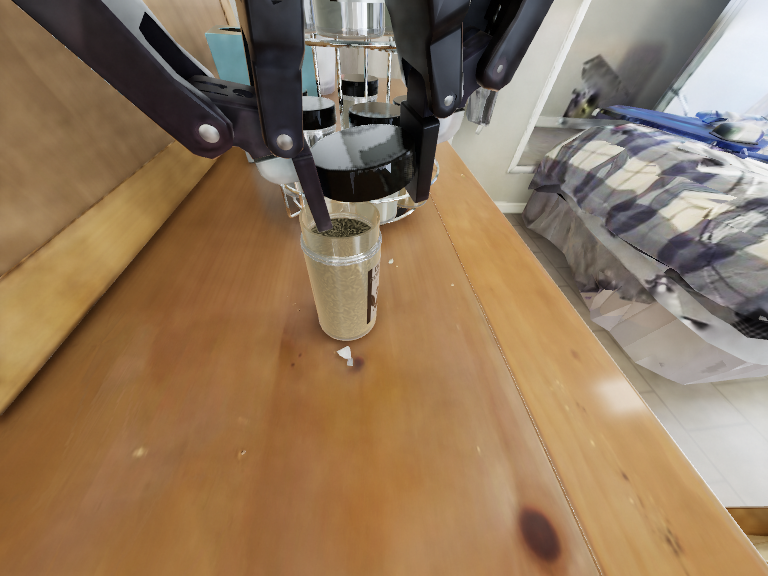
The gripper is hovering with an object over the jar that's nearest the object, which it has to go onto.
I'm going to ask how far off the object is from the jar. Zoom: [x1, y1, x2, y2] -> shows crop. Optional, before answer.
[260, 90, 460, 290]
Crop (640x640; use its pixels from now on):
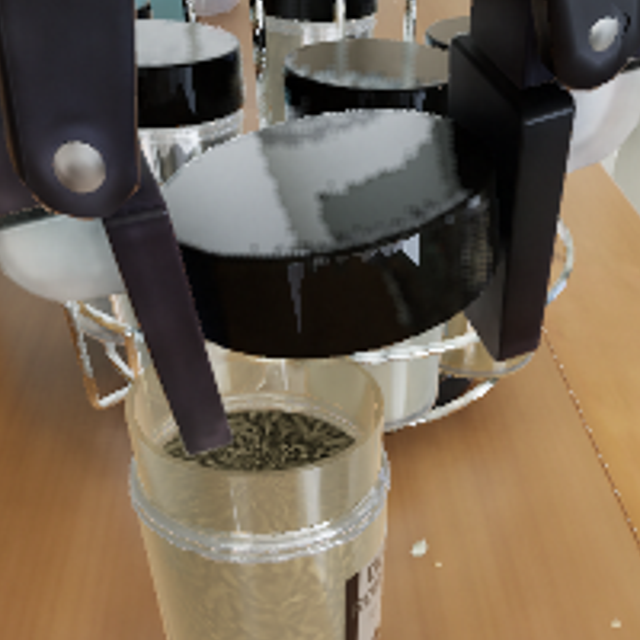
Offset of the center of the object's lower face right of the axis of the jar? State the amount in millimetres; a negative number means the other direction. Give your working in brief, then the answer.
Bottom at [338, 270], jar at [256, 398]
Gap along the axis ≈ 19.3 mm
Pushed straight on, it lands at [337, 392]
Its miss has a component of 80.4 px right
Scale that way ≈ 6.43 px/mm
Offset = 80.4 / 6.43 = 12.5 mm
Final answer: 12.5
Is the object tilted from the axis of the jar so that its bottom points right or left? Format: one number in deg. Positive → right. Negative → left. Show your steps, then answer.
Bottom at [338, 270]
10 mm back along its center line: [324, 195]
If it were straight, that would be at [338, 193]
The difference has a component of 14.0 px left
At about 7.68 px/mm, that's 14.0 / 7.68 = 1.8 mm
Its tail end leans asin(1.8 / 10) = 10° that way, so its bottom points right
Final answer: 10
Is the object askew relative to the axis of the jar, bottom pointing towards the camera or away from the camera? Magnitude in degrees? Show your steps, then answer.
Bottom at [338, 270]
10 mm back along its center line: [324, 195]
If it were straight, that would be at [338, 193]
The difference has a component of 0.7 px towards the camera
At about 2.99 px/mm, that's 0.7 / 2.99 = 0.2 mm
Its tail end leans asin(0.2 / 10) = 1° that way, so its bottom points away from the camera
Final answer: Away, 1°
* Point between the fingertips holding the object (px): [347, 368]
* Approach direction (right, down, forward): [-0.06, 0.66, 0.75]
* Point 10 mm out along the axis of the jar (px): [252, 338]
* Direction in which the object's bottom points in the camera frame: [0.12, 0.63, 0.77]
